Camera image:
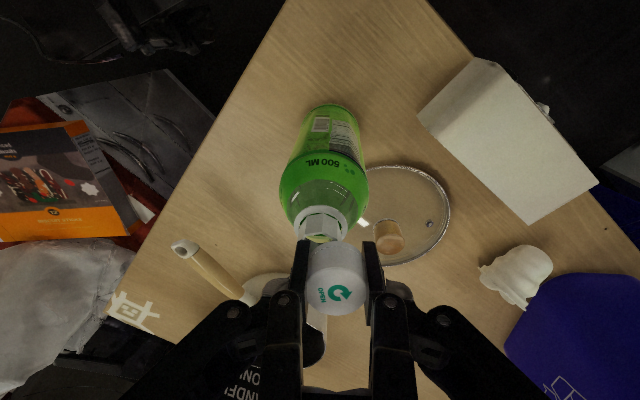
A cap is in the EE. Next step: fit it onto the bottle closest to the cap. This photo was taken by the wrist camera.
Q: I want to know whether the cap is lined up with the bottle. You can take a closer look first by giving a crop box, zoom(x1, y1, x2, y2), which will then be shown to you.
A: zoom(270, 220, 400, 350)
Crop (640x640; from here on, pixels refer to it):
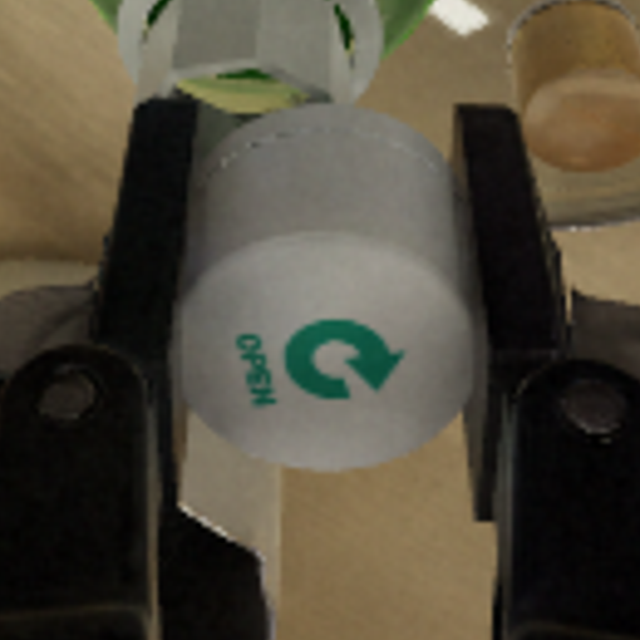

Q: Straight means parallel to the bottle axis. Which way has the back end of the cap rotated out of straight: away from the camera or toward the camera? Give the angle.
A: Toward the camera, 6°

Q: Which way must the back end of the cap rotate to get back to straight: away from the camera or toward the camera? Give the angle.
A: Away from the camera, 6°

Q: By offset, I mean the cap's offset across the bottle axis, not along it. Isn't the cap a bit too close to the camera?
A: No

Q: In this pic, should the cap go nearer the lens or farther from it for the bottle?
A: Nearer

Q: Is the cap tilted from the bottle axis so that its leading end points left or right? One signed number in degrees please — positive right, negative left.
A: 0

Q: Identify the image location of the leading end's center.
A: [325, 217]

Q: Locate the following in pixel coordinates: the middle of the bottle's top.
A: [240, 144]

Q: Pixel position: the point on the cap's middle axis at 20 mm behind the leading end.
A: [324, 356]

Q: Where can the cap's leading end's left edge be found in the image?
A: [186, 208]

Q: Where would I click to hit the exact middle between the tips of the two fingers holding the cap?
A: [325, 164]

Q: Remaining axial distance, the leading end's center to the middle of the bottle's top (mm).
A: 7 mm

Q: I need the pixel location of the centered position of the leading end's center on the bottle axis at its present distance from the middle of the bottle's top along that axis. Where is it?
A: [235, 191]

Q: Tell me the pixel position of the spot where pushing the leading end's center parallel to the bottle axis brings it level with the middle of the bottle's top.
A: [326, 169]
